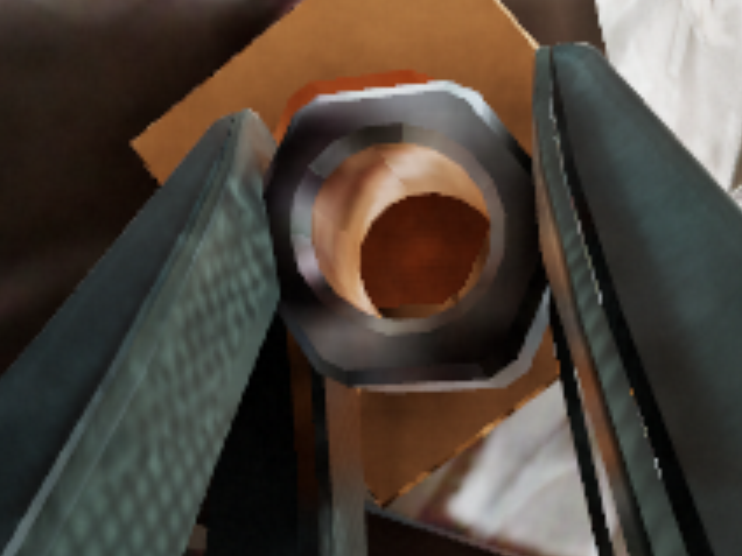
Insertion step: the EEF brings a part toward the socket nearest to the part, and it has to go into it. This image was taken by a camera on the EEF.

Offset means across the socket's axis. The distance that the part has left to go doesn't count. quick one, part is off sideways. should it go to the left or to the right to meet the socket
to the left

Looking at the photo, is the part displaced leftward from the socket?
No

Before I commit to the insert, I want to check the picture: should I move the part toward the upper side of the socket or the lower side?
Move it toward the upper side in the picture.

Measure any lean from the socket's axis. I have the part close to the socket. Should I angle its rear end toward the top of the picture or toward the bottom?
Bottom

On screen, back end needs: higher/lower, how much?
Lower, 7°
